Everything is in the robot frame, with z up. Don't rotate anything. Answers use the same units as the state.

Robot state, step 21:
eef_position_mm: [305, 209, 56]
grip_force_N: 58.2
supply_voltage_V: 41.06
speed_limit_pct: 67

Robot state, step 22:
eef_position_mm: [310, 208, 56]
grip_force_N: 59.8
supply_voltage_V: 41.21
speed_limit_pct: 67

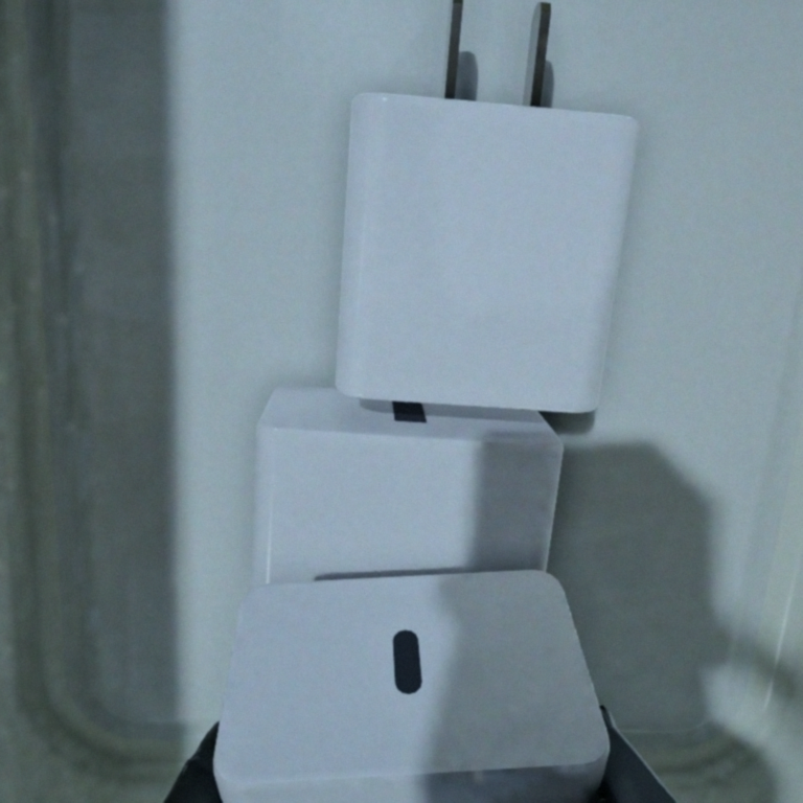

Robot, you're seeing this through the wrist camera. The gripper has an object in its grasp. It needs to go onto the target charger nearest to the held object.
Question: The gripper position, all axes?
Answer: [310, 208, 56]
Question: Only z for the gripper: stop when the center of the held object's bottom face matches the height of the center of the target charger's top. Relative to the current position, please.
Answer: [0, 0, -14]
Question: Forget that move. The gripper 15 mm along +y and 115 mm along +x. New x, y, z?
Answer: [425, 223, 56]
